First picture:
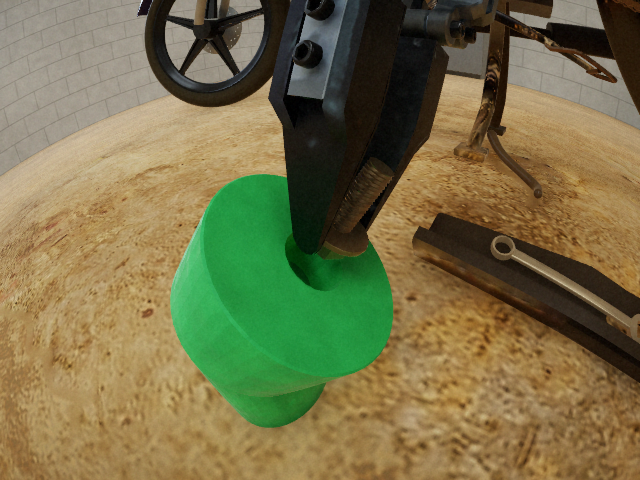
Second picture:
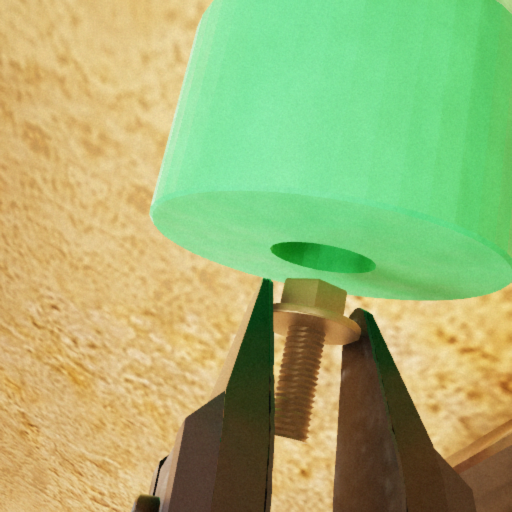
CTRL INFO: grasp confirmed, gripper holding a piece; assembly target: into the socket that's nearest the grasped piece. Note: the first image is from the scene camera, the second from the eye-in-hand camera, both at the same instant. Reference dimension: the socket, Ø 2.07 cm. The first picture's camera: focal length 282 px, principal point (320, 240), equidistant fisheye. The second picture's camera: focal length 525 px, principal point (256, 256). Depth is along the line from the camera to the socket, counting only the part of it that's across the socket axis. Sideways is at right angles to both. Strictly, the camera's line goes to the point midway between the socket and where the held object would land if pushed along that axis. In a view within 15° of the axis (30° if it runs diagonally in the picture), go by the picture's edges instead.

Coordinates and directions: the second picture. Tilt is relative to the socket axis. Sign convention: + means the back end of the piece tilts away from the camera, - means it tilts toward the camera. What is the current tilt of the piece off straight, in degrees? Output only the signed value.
-8.9
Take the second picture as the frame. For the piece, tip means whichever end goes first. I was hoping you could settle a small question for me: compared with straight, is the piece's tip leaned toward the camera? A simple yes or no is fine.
No
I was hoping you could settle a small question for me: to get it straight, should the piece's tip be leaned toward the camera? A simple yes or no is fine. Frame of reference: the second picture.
Yes
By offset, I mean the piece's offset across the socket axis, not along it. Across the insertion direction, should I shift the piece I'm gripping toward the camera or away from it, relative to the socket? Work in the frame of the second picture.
I should shift it away from the camera.
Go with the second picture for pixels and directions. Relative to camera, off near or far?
Near
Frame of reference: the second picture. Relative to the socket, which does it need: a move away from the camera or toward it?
away
